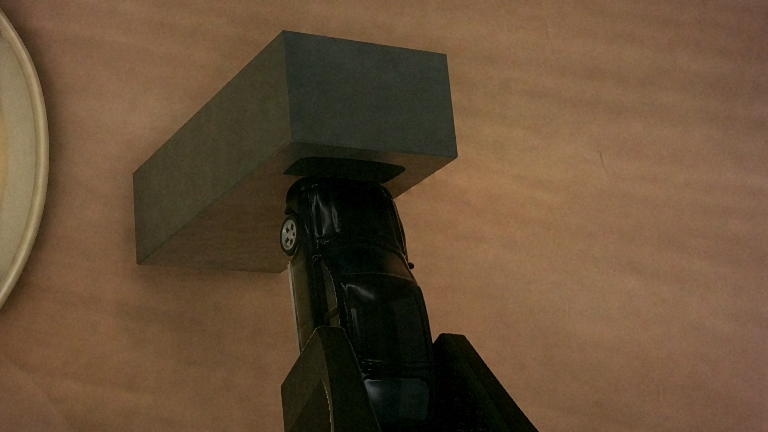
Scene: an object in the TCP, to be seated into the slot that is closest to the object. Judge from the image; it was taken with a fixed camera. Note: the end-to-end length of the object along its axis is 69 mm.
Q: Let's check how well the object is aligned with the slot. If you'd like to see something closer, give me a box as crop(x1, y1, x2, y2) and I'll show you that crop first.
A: crop(210, 132, 510, 432)
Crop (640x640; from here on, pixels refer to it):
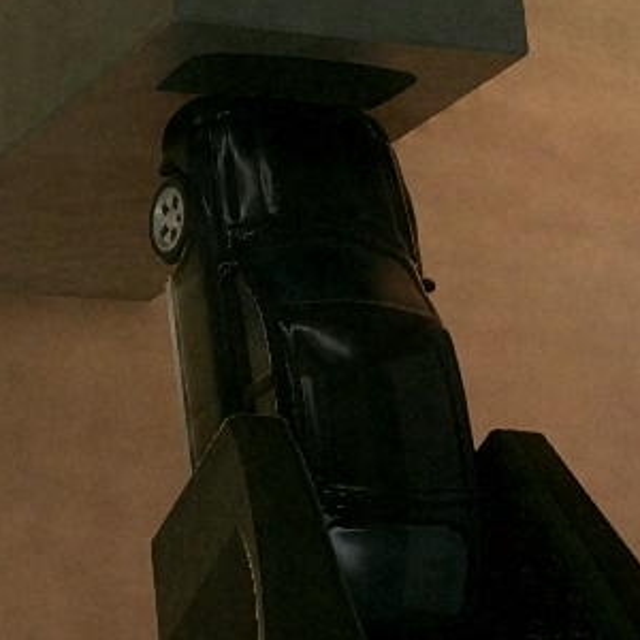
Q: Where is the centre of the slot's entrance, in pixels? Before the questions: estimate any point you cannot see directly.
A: (291,80)
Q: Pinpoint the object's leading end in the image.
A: (271,102)
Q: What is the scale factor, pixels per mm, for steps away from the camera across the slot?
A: 3.0
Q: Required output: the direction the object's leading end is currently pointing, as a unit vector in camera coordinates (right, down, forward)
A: [-0.13, -0.91, 0.38]
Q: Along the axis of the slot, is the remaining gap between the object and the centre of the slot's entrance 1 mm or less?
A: yes
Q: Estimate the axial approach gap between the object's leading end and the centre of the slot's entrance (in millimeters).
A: 1 mm
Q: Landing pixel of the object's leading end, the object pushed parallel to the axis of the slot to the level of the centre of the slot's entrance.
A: (271,96)
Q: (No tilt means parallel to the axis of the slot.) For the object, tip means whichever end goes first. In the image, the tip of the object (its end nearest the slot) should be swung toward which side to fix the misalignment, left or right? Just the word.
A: right
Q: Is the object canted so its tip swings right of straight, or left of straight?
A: Left
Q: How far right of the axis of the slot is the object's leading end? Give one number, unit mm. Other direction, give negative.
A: -2
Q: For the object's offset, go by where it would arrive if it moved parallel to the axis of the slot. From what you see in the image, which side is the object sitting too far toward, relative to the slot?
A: The left
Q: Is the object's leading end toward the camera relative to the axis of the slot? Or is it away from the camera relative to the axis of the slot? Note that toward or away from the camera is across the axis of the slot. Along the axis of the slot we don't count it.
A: away
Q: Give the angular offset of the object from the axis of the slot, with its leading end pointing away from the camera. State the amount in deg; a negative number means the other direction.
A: 5
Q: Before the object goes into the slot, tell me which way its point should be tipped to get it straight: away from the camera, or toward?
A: Toward
